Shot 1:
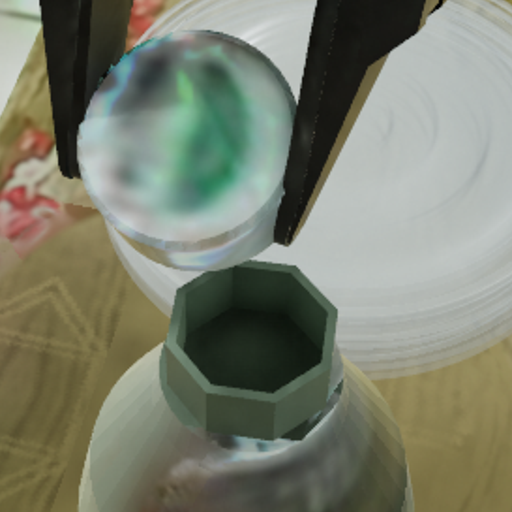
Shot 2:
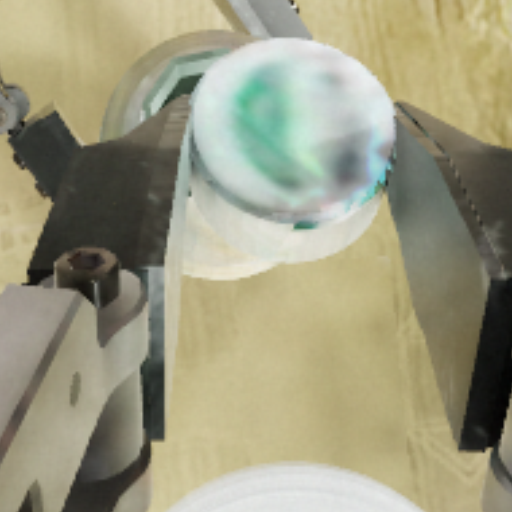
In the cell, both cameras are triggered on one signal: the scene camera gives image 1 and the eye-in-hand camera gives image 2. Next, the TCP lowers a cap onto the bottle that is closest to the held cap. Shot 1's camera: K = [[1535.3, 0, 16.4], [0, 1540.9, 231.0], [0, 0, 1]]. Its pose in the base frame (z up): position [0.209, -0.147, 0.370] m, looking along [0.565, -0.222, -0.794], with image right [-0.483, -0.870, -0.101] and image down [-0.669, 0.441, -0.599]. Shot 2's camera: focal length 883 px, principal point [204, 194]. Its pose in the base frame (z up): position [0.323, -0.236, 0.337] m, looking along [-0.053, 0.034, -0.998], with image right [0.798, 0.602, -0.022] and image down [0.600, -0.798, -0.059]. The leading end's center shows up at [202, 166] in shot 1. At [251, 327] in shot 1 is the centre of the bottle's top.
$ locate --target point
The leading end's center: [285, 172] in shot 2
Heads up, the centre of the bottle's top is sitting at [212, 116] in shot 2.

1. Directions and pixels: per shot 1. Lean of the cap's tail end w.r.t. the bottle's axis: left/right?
Left

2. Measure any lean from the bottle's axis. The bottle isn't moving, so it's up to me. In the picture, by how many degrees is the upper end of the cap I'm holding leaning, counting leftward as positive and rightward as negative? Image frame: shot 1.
9°

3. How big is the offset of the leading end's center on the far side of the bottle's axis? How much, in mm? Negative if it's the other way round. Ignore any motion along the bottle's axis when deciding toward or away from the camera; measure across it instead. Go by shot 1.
14

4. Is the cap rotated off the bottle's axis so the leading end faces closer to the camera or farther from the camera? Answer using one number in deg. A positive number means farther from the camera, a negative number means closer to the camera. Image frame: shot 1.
22

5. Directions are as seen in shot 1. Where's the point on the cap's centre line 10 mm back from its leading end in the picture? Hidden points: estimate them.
[190, 145]

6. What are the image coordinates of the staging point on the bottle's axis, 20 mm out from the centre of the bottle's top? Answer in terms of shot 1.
[255, 244]

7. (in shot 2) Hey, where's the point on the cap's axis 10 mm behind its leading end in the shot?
[290, 139]

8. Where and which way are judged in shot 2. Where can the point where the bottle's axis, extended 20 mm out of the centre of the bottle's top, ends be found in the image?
[210, 97]

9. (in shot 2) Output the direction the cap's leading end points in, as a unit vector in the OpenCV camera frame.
[0.00, 0.46, 0.89]

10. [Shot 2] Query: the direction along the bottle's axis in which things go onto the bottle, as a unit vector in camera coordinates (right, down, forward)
[0.02, 0.06, 1.00]

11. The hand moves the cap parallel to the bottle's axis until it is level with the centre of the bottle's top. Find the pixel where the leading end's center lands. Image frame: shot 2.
[277, 181]

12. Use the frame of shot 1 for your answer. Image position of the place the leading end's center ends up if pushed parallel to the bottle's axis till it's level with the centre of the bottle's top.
[203, 245]

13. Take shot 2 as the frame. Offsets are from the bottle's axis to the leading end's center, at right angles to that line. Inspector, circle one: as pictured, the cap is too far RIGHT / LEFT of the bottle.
Right

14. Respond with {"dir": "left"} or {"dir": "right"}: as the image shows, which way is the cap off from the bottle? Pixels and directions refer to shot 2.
{"dir": "right"}
